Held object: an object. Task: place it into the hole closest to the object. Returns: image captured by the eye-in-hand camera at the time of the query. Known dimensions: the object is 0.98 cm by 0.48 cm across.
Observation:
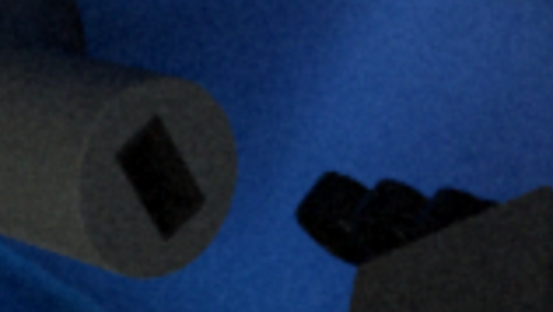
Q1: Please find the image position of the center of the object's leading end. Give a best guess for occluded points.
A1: (318, 215)
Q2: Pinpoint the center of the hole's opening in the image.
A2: (161, 179)
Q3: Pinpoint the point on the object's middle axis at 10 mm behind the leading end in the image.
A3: (377, 225)
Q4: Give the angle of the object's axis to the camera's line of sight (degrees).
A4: 37 deg
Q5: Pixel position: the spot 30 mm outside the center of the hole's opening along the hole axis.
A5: (356, 233)
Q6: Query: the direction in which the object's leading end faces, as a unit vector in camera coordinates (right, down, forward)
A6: [-0.65, -0.13, 0.75]
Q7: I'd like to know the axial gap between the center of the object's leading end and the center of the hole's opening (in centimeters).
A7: 2.02 cm
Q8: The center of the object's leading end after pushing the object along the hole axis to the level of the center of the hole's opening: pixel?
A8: (191, 180)
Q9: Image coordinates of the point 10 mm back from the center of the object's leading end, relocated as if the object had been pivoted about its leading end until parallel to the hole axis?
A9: (387, 234)
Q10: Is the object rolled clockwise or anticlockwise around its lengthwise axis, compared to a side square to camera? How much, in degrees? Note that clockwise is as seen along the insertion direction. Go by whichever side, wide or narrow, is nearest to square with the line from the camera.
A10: clockwise, 33 deg
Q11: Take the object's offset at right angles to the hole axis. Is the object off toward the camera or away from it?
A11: away
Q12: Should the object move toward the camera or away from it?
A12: toward
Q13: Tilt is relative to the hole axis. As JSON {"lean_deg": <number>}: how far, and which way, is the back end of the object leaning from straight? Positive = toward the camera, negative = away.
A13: {"lean_deg": 9}
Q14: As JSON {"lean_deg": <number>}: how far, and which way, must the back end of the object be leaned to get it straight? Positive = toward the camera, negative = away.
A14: {"lean_deg": -9}
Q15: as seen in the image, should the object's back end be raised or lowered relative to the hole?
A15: it should be lowered.
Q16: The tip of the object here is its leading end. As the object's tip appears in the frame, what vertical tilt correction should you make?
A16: Tip tilted up
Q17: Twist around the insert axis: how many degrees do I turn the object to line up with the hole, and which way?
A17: 9°, clockwise
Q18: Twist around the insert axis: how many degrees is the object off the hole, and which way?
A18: 9°, counterclockwise
